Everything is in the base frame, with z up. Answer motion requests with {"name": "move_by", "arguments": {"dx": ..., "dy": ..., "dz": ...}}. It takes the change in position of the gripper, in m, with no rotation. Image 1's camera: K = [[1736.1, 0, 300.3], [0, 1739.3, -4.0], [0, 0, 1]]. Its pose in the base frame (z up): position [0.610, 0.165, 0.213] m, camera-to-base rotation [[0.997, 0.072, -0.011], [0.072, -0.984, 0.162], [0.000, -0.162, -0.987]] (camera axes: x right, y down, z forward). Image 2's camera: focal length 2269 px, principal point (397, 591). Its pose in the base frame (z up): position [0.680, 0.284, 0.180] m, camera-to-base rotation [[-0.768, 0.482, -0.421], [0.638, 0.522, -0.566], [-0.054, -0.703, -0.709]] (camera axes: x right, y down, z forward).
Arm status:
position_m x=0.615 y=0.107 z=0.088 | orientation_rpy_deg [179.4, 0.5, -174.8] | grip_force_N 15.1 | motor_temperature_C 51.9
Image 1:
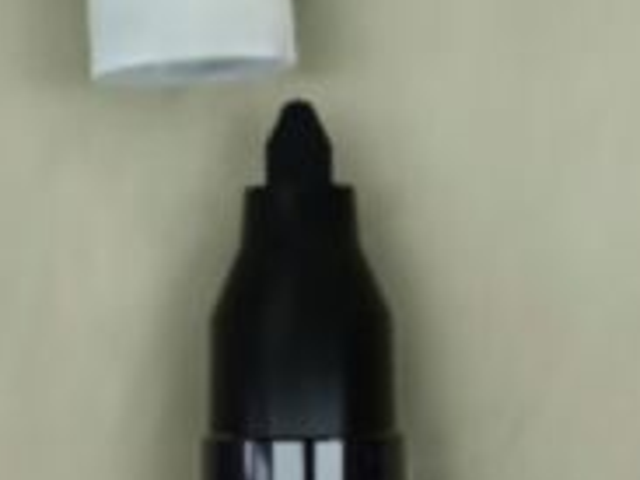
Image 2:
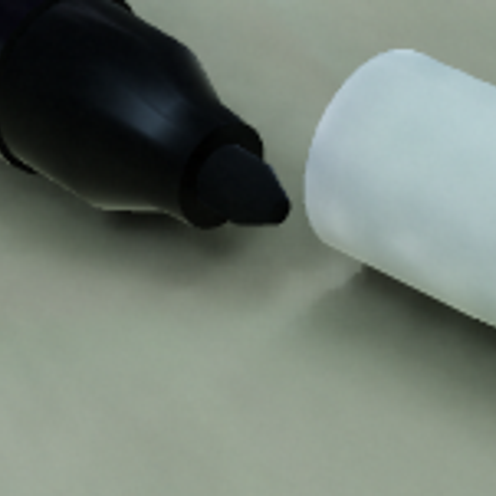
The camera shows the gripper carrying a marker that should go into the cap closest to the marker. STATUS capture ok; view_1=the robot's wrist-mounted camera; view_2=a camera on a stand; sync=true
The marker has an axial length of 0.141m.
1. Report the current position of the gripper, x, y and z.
x=0.615 y=0.107 z=0.088
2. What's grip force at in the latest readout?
15.1 N
